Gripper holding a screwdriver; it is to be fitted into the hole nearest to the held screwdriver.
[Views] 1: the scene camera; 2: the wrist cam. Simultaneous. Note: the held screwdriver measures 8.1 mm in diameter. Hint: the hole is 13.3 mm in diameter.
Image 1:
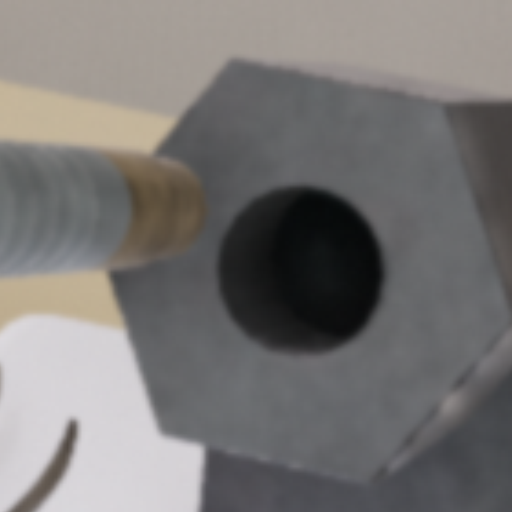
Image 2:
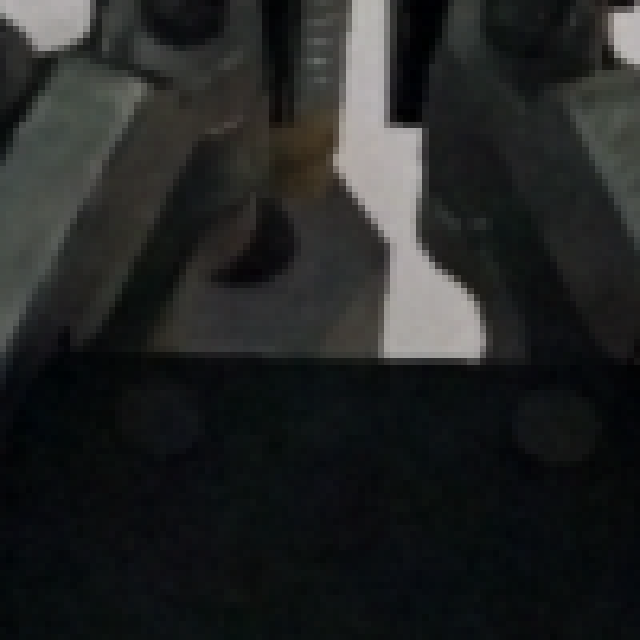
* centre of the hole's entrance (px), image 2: (239, 239)

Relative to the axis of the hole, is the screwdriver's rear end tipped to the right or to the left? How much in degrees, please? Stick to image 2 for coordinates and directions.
0°
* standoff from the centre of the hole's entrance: 16 mm
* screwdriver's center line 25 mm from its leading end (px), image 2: (307, 39)

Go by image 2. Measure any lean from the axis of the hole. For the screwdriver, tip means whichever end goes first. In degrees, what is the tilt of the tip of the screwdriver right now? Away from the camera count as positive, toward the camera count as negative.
+3°
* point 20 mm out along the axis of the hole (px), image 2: (242, 128)
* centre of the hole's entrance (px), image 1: (299, 271)
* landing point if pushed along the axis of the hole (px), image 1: (234, 198)

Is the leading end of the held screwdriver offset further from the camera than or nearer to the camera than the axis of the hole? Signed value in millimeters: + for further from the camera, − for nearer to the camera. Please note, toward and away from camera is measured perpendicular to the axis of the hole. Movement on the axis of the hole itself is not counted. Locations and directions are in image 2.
-4

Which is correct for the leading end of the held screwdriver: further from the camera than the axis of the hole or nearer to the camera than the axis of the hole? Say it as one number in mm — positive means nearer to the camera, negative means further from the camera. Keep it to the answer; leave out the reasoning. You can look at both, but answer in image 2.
4
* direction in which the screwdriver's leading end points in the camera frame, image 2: [-0.09, 0.63, 0.77]
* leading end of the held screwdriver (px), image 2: (298, 184)
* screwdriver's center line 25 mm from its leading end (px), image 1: (26, 209)
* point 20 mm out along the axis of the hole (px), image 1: (219, 292)
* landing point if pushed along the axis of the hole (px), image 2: (293, 272)
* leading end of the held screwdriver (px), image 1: (164, 208)

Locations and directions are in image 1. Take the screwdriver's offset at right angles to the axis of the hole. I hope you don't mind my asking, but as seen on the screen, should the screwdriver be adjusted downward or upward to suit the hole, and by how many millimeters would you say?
Downward, 7 mm
